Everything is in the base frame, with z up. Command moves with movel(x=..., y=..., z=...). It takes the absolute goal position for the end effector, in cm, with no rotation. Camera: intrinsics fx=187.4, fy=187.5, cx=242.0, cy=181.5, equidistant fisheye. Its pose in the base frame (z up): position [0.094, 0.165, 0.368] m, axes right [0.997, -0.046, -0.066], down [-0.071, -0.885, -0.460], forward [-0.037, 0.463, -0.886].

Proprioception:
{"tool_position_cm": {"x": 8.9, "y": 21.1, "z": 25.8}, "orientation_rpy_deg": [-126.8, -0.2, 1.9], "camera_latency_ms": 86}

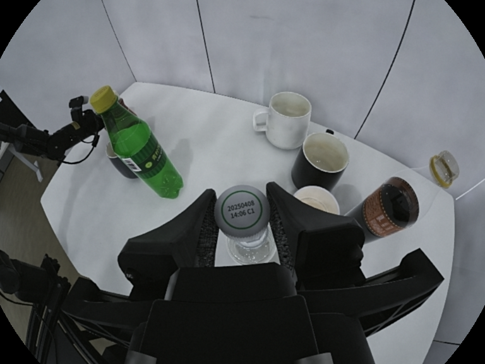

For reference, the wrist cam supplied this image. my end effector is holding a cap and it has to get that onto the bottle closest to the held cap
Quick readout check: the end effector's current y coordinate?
21.1
